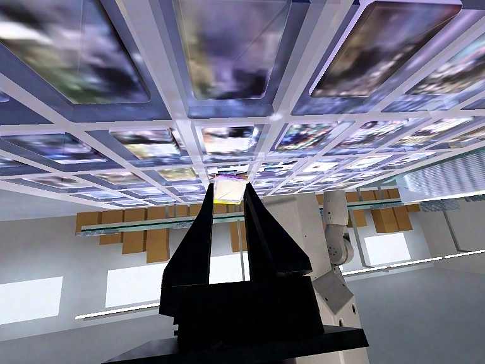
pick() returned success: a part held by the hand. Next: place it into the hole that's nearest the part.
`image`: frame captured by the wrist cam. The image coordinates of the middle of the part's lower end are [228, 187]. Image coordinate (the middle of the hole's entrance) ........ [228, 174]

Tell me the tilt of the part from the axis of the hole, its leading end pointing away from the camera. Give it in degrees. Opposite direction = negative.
+28

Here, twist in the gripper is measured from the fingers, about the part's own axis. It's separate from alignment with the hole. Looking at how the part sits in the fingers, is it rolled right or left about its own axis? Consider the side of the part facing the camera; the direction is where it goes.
Right

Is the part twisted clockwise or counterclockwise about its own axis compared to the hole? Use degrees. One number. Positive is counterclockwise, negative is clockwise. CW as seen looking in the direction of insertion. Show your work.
Across its leading end, its midline runs from [212, 186] to [243, 188]
Matched to the hole, that would run from [212, 188] to [244, 186]
So it's rolled about 12° clockwise
Answer: -12

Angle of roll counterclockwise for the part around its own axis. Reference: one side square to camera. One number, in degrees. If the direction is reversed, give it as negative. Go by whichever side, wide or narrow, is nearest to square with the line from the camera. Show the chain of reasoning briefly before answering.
Across its leading end, its midline runs from [212, 186] to [243, 188]
Square to the camera, that would run from [212, 189] to [244, 186]
So it's rolled about 14° clockwise
Answer: -14

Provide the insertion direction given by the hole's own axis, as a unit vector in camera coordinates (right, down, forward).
[-0.10, -0.97, 0.24]

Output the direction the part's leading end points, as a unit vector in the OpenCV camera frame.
[-0.11, -0.74, 0.67]

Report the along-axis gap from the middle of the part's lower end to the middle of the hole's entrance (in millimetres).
11.0 mm

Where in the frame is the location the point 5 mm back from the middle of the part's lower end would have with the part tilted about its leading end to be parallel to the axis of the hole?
[229, 193]

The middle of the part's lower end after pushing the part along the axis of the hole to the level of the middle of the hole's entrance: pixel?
[227, 175]
